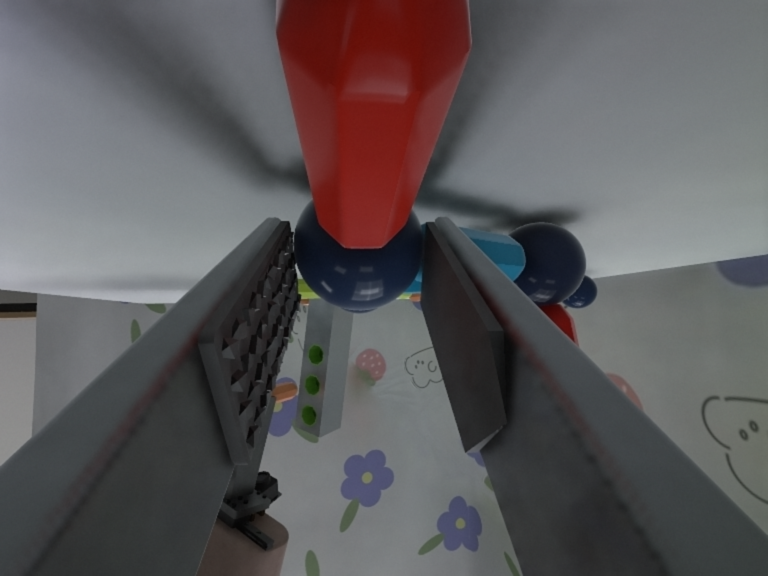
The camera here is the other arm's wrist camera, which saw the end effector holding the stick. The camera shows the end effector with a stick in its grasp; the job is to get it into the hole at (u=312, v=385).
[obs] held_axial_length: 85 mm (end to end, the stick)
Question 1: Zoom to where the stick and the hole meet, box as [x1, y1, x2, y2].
[250, 350, 350, 450]
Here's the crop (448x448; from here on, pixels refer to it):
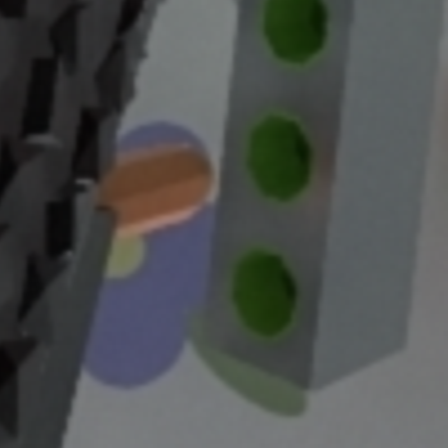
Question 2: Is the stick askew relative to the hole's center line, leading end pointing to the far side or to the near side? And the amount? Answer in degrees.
0°
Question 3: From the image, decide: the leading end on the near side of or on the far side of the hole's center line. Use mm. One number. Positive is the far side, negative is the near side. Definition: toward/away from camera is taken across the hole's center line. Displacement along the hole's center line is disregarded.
+13.6
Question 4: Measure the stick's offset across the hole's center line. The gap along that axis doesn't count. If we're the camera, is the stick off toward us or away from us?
away from us
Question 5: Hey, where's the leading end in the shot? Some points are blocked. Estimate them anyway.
(198, 175)
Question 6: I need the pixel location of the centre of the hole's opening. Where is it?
(279, 157)
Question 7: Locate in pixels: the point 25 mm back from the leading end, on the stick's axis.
(116, 196)
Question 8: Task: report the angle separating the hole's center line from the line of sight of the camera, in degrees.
44°
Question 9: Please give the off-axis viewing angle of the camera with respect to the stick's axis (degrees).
47°
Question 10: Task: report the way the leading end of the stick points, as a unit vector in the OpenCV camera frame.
[0.52, 0.06, 0.85]
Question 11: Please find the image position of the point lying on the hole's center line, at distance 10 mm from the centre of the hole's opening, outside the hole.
(250, 165)
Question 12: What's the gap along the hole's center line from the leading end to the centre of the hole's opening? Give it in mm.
13.9 mm
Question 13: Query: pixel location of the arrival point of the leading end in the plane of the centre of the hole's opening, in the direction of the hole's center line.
(239, 164)
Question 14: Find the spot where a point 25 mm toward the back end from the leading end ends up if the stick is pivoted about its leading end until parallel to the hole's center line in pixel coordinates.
(117, 196)
